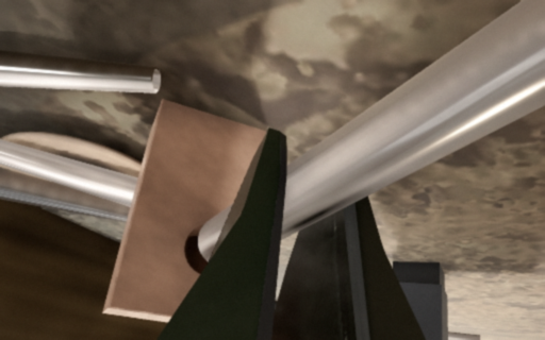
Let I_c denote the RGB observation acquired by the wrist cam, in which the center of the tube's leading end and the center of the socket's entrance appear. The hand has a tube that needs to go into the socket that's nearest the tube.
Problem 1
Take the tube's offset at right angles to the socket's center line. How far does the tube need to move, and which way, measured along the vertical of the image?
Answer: 3.4 mm toward the bottom
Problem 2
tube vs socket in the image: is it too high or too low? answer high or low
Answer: high
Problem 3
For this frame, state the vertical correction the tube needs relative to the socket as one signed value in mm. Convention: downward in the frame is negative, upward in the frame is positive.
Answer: -3.4 mm
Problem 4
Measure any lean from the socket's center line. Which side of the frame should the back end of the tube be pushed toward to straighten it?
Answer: Right
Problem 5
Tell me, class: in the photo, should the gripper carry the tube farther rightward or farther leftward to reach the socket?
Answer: It should carry it farther leftward.
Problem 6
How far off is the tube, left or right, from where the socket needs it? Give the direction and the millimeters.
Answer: 4.5 mm right
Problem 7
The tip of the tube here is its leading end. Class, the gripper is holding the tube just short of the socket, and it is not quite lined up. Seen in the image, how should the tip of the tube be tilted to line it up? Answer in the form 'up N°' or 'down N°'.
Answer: down 3°
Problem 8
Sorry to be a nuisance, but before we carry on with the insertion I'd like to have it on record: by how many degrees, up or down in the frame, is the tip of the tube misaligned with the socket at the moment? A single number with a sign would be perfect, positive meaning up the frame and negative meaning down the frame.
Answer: +3°
